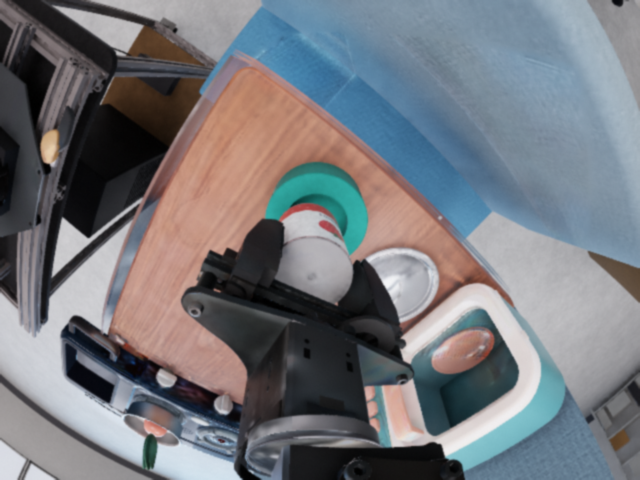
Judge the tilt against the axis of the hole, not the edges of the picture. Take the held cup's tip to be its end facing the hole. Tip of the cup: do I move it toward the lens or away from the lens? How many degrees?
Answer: Toward the lens, 4°

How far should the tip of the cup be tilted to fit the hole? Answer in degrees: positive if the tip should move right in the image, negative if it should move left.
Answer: +4°

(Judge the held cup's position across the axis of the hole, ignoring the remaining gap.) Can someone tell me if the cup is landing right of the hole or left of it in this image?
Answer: It's landing left of it.

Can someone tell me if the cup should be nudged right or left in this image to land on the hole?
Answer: It should be nudged right.
